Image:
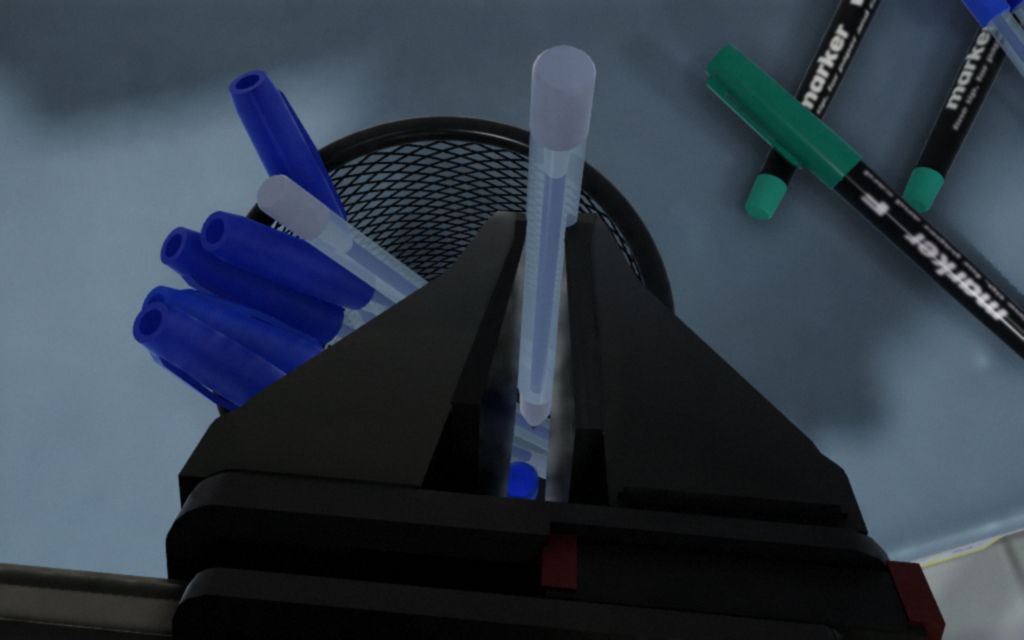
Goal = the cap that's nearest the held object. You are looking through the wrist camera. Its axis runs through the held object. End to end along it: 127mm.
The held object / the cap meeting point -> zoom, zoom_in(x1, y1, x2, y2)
zoom_in(460, 360, 630, 530)
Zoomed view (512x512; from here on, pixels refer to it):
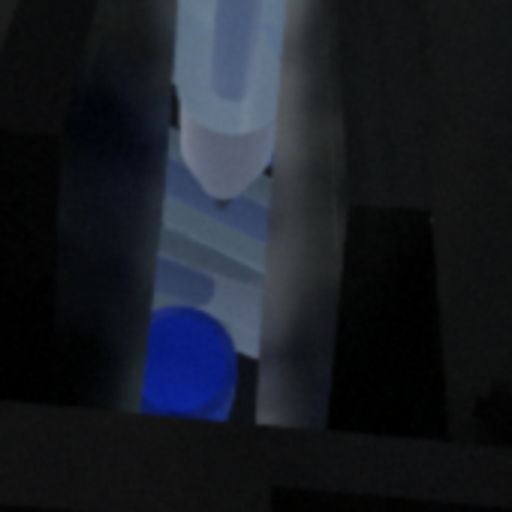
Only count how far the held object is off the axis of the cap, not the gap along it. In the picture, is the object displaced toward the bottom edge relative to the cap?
No
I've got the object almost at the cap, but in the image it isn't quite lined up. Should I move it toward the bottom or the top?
bottom
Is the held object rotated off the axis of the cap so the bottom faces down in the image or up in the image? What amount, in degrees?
Down, 5°
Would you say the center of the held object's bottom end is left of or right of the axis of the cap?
Right
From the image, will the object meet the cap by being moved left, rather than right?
Yes
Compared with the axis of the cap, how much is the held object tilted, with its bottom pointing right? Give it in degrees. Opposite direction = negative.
1
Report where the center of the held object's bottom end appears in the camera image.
[221, 206]
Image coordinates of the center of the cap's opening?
[178, 363]
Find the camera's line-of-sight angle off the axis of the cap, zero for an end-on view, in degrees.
12°
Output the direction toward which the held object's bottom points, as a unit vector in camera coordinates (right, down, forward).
[-0.01, 0.42, 0.91]
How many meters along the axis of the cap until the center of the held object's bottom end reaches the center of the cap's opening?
Hard to tell from nearly end-on: probably 0.0040 to 0.0320 m. A look from the side would settle it.
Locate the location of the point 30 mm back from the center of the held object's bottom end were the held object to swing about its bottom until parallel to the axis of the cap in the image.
[243, 92]
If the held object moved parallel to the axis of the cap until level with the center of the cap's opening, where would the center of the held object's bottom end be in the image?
[208, 273]
